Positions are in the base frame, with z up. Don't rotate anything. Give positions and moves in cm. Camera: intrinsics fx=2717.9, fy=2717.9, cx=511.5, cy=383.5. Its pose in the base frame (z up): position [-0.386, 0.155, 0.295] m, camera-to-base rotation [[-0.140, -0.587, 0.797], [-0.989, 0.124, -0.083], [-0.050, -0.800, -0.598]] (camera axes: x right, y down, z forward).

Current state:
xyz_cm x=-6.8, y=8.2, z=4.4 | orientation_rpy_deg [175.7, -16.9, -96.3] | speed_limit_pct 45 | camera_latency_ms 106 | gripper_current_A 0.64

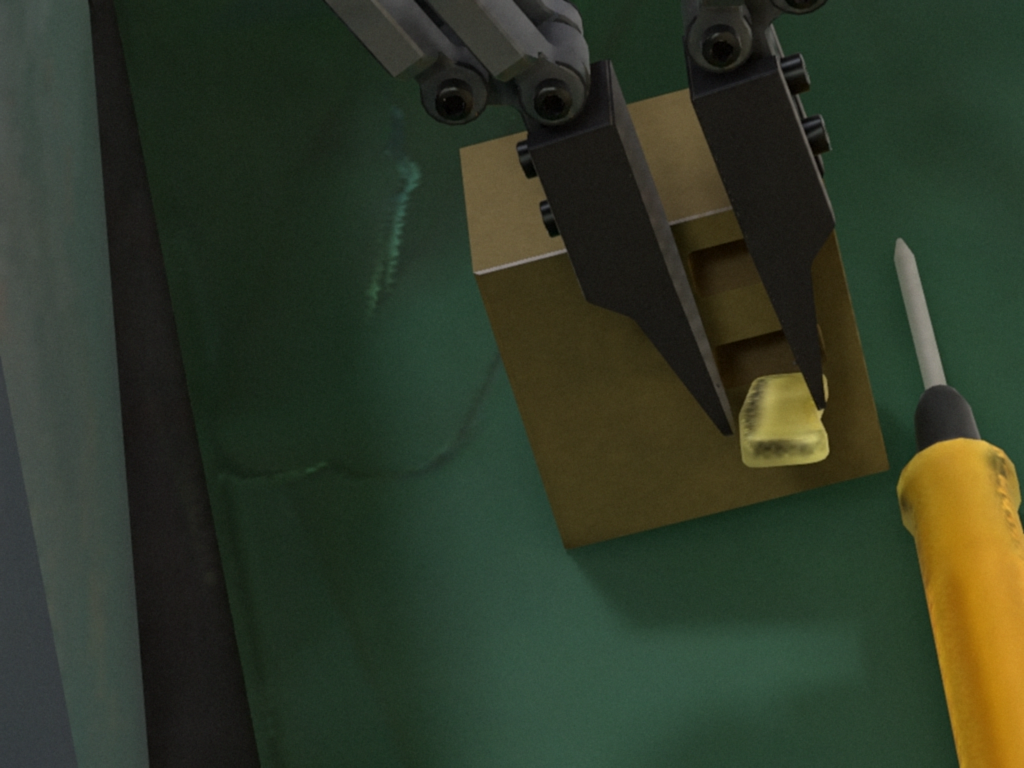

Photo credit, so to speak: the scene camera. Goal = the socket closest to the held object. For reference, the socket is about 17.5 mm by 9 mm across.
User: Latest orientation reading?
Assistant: [175.7, -16.9, -96.3]
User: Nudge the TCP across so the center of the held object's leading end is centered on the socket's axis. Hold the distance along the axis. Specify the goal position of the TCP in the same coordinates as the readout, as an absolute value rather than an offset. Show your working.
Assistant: Now at x=-6.8, y=8.2, z=4.4
Move by x=0.0, y=0.1, z=-0.2
x: -6.8 + 0.0 = -6.8
y: 8.2 + 0.1 = 8.3
z: 4.4 - 0.2 = 4.2
Answer: x=-6.8, y=8.3, z=4.2
